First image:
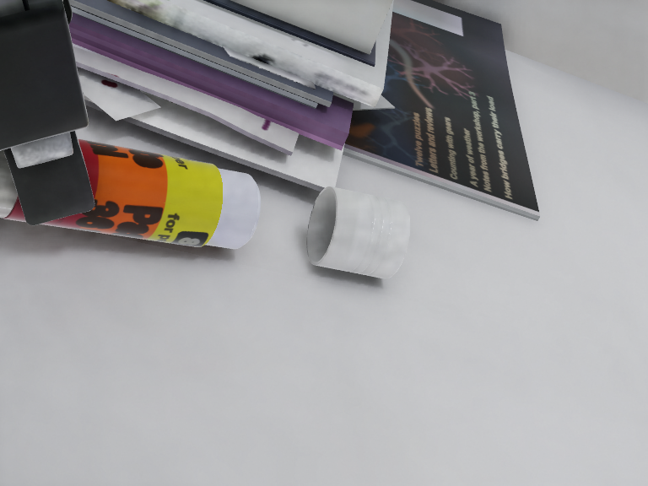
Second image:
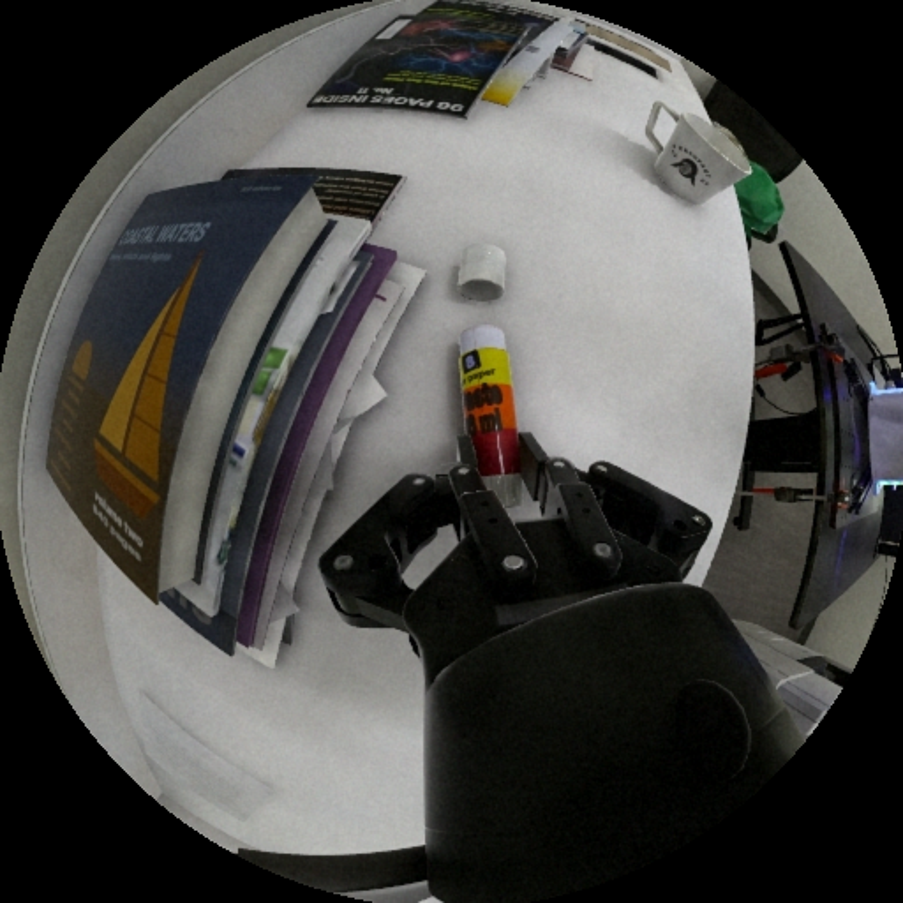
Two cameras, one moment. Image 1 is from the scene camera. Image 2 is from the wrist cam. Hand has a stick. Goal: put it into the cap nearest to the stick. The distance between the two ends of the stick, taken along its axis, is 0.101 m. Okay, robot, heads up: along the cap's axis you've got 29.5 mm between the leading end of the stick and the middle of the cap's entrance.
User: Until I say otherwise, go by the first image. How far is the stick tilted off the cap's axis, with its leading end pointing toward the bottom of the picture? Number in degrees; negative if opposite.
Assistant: -2
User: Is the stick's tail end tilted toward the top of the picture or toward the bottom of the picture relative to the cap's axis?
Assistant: down
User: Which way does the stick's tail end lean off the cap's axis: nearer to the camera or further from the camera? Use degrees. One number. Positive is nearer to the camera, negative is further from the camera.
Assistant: +10
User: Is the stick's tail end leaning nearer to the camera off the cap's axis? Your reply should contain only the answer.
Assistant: yes
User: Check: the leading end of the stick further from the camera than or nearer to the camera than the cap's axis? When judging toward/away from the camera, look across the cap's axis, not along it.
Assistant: nearer
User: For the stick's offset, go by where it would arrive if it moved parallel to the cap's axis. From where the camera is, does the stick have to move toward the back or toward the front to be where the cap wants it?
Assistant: back
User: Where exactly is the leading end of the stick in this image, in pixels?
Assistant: [245, 212]
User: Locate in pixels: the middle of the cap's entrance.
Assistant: [321, 225]
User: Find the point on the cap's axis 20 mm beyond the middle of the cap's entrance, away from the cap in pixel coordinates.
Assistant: [269, 215]
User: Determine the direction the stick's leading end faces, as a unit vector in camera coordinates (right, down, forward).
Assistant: [0.85, 0.13, 0.50]
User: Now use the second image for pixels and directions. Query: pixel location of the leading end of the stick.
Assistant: [481, 332]
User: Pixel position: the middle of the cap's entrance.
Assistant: [480, 290]
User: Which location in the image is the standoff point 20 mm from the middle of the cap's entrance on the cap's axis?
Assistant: [478, 318]
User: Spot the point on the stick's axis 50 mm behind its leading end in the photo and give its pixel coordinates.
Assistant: [489, 414]
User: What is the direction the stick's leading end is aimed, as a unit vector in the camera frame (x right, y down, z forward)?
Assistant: [-0.08, -0.99, 0.07]
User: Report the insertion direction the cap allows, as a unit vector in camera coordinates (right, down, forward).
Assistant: [0.09, -1.00, 0.01]
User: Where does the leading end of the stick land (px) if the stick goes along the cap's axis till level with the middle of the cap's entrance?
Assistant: [484, 291]
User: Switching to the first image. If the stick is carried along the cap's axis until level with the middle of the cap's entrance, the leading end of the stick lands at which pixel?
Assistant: [322, 227]
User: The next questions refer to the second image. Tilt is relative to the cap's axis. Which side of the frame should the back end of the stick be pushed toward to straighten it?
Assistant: Left
